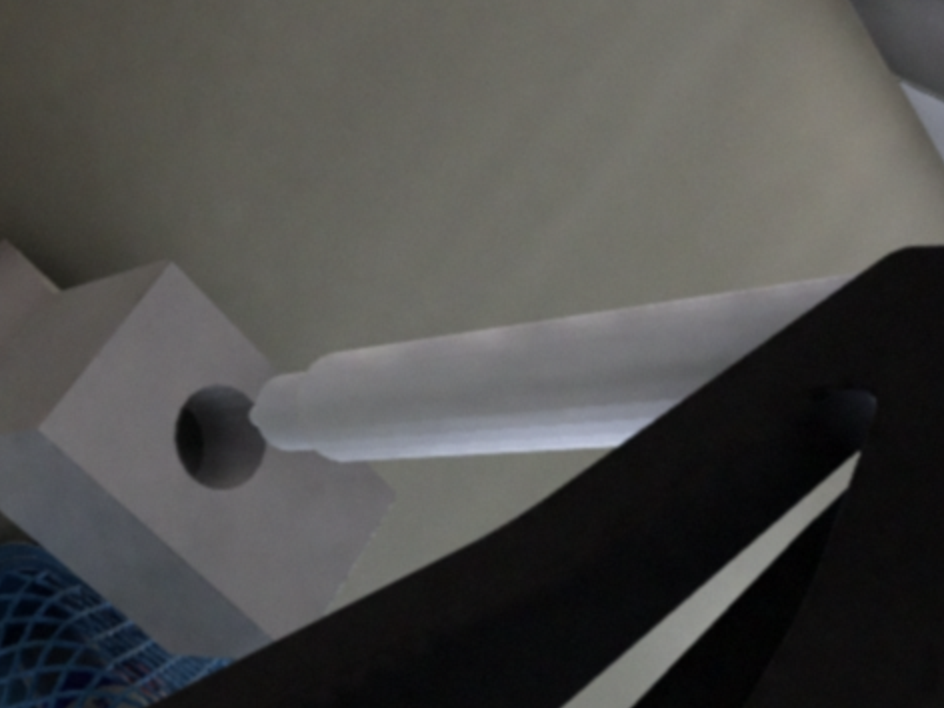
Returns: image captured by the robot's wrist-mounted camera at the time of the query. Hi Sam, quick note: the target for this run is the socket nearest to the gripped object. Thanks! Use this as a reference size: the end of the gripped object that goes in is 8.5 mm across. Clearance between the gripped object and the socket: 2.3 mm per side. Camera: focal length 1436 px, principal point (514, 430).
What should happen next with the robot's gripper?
Tilt the gripped object's rear end 2° to the far side, pivoting on its leading end. Move the gripped object 2.0 mm toward the bottom of the picture and 3.6 mm to the far side. Then push it straight in.
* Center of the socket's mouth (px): (221, 437)
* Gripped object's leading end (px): (254, 416)
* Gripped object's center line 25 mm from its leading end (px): (381, 402)
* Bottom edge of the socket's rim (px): (228, 490)
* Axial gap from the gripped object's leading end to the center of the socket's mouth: 13.2 mm
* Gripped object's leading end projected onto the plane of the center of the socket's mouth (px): (194, 424)
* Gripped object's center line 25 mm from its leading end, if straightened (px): (388, 397)
